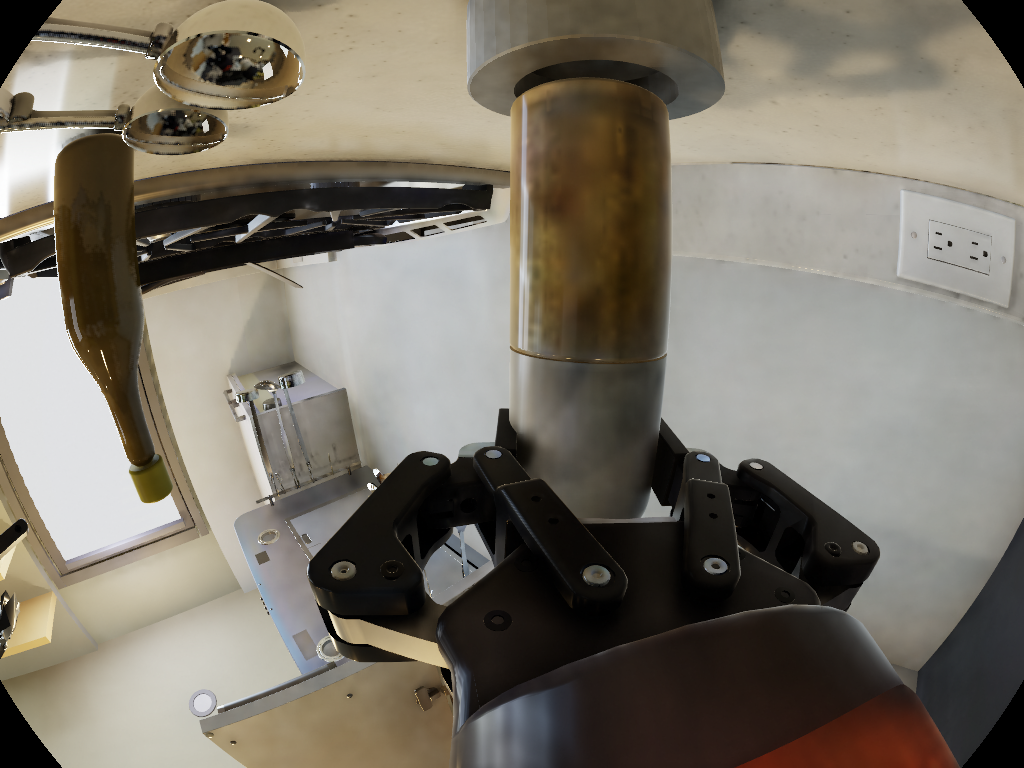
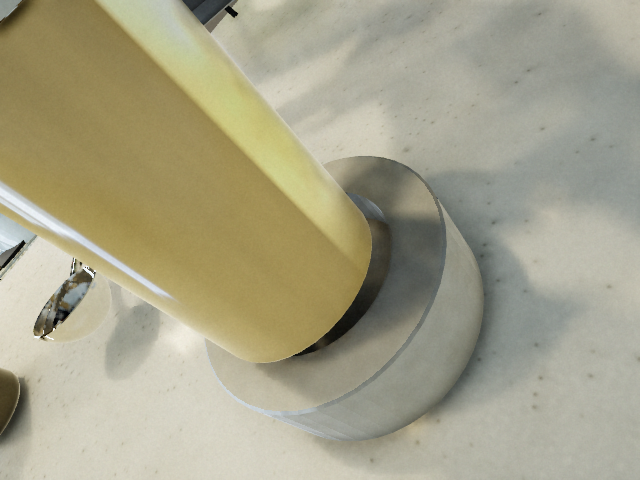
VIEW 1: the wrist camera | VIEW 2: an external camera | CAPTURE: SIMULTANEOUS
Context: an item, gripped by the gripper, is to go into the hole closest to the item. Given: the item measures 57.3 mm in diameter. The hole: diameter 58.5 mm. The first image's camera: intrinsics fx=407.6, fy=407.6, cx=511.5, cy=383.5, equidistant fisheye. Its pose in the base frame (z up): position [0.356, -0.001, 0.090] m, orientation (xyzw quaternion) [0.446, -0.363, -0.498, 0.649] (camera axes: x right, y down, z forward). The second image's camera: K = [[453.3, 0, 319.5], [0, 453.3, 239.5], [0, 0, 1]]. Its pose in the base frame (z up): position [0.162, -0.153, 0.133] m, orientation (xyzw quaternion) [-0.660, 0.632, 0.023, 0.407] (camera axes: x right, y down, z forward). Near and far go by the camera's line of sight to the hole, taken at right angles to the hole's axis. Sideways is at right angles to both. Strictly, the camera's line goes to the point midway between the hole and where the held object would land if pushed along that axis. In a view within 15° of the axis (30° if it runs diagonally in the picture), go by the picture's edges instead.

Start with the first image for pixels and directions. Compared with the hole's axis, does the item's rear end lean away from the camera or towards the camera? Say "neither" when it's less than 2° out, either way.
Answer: Towards

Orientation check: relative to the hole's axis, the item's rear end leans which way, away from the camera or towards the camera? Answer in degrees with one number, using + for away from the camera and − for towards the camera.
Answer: -5.4

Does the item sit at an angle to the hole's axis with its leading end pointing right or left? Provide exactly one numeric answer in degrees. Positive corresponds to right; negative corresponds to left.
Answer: 0.7

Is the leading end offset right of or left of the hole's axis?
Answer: Left

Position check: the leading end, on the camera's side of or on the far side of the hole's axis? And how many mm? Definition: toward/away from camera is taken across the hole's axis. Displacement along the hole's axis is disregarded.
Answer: Far side, 5.0 mm

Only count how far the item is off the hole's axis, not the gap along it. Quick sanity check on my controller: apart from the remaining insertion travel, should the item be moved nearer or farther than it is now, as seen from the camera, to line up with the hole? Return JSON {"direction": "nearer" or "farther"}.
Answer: {"direction": "nearer"}
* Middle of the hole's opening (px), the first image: (596, 92)
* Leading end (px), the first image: (589, 110)
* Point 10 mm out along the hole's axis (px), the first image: (598, 117)
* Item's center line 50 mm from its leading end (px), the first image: (591, 239)
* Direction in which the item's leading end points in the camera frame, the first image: [0.00, -0.97, -0.25]
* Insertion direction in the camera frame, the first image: [-0.03, -0.94, -0.34]
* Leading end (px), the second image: (292, 275)
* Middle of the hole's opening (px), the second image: (307, 267)
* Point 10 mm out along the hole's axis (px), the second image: (289, 252)
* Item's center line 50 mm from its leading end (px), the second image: (167, 168)
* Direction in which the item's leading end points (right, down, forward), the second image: [0.57, 0.57, 0.60]
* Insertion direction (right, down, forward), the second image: [0.54, 0.51, 0.67]
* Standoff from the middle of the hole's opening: 5.6 mm
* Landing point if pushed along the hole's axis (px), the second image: (302, 283)
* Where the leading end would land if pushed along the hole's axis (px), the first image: (588, 97)

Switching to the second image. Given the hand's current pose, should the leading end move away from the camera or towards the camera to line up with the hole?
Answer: Away

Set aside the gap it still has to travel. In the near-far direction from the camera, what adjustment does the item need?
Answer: Move it farther from the camera.
